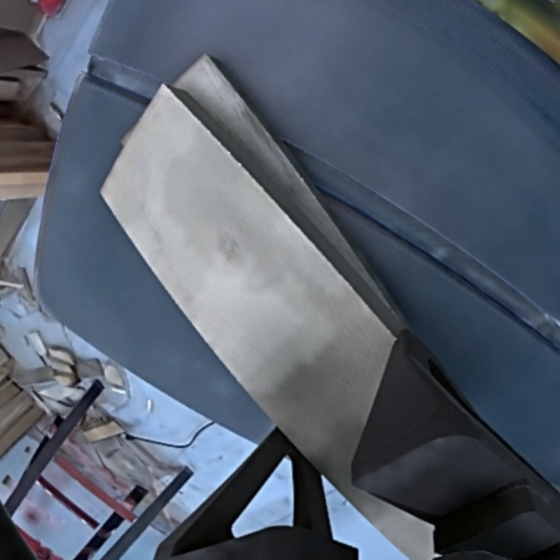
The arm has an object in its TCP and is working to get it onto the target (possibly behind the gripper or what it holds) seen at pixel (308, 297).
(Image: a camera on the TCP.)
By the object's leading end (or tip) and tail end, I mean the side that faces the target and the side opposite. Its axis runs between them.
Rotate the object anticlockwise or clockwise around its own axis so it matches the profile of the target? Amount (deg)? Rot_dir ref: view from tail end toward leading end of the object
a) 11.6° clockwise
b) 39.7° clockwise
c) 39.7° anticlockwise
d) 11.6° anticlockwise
a
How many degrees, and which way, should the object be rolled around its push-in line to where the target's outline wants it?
11.6° clockwise.
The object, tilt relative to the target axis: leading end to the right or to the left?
right
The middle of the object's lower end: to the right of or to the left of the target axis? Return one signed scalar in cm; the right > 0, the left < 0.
1.0
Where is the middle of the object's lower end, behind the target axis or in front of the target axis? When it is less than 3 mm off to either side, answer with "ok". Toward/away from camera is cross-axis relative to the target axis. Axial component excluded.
ok
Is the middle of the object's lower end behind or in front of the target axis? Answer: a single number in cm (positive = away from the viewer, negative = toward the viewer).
0.0
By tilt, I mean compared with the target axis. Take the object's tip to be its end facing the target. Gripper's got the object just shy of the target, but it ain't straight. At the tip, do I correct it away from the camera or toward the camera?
Toward
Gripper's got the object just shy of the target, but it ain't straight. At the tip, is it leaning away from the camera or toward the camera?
Away
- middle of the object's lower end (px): [319, 343]
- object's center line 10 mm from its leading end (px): [309, 352]
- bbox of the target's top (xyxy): [118, 52, 468, 465]
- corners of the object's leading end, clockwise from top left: [187, 91], [546, 503], [434, 553], [123, 191]
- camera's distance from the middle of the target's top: 17.6 cm
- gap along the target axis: 3.7 cm
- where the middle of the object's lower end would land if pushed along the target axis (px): [328, 303]
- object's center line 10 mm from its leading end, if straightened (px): [315, 357]
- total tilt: 17.2°
